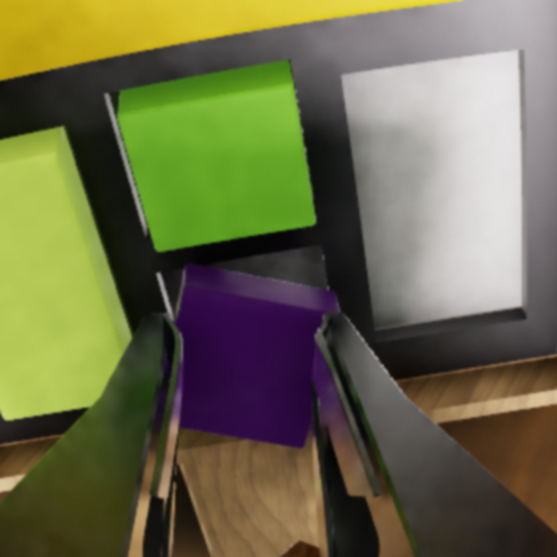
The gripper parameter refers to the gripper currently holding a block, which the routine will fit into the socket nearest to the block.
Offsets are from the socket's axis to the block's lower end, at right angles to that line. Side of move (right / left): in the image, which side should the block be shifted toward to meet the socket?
Right
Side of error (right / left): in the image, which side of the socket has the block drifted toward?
Left
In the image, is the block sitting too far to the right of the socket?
No
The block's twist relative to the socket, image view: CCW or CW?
CW
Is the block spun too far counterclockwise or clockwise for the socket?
Clockwise
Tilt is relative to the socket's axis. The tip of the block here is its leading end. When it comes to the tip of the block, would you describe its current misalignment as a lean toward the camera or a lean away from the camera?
Away
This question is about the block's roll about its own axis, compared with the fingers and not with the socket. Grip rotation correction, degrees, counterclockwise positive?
+10°
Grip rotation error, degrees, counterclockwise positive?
-10°
